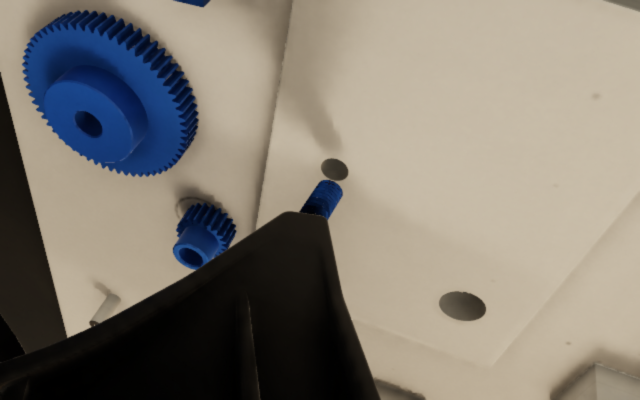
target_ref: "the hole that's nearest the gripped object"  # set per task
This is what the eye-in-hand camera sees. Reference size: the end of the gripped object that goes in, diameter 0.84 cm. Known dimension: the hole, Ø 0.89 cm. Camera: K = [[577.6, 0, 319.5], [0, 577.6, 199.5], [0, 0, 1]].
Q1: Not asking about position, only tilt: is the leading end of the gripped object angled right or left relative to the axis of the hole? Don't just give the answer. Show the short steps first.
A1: Leading end at (330, 190)
10 mm back along its center line: (317, 210)
If it were straight, that would be at (320, 212)
The difference has a component of 4.0 px left
At about 3.42 px/mm, that's 4.0 / 3.42 = 1.2 mm
Its tail end leans asin(1.2 / 10) = 7° that way, so its leading end points right
Answer: right
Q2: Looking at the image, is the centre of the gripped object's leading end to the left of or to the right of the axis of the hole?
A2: right
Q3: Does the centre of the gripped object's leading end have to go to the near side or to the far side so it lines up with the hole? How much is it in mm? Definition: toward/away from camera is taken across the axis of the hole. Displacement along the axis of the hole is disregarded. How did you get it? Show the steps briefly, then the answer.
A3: Leading end at (330, 190), hole at (334, 169)
Gap along the axis ≈ 11.8 mm
Pushed straight in, it lands at (340, 166)
Its miss has a component of 5.7 px to the near side
Scale that way ≈ 2.32 px/mm
Offset = 5.7 / 2.32 = 2.5 mm
Answer: far side, 2.5 mm
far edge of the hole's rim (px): (330, 179)
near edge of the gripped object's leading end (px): (334, 180)
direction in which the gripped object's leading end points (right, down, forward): [0.39, -0.60, 0.70]
